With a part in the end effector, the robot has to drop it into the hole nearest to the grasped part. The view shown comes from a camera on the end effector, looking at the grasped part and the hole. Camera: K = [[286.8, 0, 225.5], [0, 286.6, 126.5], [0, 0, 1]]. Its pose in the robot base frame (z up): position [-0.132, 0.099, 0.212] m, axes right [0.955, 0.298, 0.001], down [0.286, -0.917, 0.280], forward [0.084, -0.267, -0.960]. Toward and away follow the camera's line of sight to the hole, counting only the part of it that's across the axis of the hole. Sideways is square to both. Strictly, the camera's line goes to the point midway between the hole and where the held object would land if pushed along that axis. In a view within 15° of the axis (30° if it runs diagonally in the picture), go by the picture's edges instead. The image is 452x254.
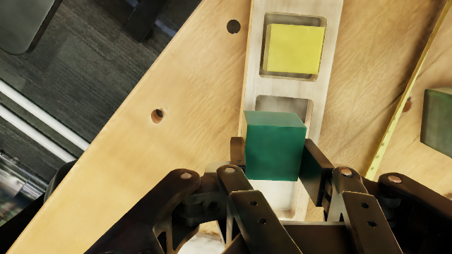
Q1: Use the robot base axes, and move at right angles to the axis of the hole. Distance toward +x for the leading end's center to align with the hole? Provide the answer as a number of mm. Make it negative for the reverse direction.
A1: +10.2
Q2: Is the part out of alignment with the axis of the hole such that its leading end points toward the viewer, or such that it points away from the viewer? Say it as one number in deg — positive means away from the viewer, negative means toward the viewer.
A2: -6
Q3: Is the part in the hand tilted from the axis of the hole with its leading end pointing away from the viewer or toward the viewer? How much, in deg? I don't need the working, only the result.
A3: Toward, 6 degrees
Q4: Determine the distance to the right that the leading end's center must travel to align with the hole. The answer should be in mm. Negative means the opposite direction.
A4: +11.6
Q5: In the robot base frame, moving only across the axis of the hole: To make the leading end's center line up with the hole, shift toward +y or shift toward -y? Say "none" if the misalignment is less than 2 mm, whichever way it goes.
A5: +y
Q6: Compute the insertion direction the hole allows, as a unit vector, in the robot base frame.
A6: [0.00, 0.00, -1.00]
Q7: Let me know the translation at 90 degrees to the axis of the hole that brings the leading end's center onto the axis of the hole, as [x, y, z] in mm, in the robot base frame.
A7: [10.2, 6.3, 0.0]
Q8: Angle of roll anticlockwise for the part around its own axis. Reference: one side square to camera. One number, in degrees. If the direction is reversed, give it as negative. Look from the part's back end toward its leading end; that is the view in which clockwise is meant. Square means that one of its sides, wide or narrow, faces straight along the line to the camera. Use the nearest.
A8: -26
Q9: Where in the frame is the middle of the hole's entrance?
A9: x=281, y=125
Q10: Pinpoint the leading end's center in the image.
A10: x=266, y=136
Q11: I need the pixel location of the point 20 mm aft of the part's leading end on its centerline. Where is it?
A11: x=272, y=151
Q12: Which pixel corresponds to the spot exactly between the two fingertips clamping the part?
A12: x=269, y=150
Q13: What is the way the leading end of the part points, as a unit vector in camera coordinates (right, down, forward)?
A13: [-0.03, -0.38, 0.92]
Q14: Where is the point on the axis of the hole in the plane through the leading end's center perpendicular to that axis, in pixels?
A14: x=285, y=132
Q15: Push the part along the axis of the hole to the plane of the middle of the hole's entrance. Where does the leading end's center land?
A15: x=263, y=130
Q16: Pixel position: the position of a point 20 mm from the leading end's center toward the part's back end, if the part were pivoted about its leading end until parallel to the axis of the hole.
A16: x=271, y=148
